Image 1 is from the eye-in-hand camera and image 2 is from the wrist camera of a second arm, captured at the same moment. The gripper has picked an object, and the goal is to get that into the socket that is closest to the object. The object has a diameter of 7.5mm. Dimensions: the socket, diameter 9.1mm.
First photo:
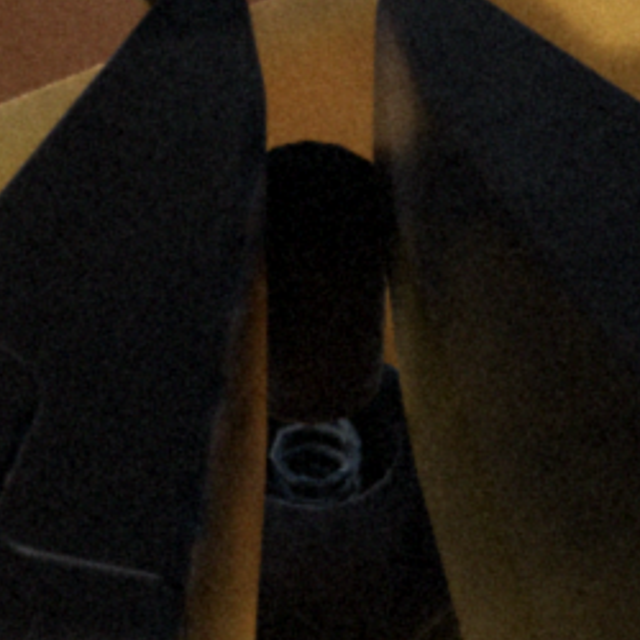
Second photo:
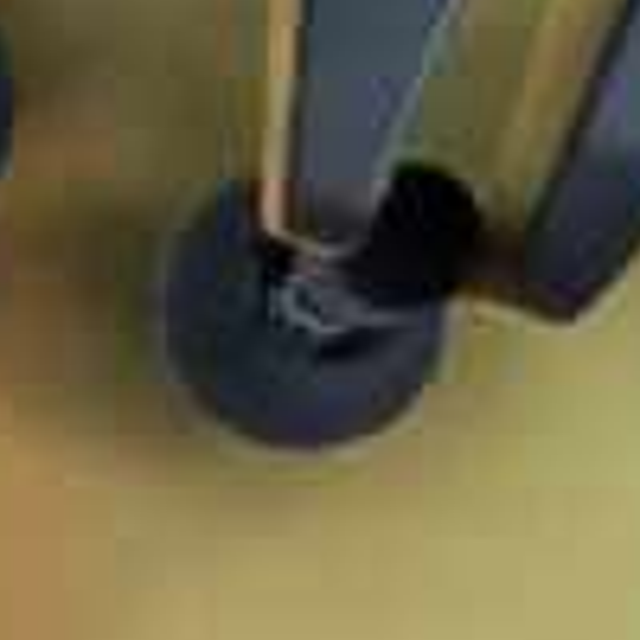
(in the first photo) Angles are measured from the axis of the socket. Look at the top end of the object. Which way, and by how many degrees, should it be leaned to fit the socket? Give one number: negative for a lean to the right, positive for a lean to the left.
+4°

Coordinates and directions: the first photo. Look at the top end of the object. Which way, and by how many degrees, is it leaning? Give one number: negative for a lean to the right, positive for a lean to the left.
-4°

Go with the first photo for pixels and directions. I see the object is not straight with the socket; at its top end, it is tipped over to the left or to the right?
It is tipped to the right.

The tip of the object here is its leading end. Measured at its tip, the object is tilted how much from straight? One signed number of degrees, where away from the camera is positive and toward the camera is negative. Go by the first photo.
-10°

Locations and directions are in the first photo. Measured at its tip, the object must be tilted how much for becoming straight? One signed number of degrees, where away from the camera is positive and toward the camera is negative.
+10°

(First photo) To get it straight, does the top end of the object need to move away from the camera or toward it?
Toward
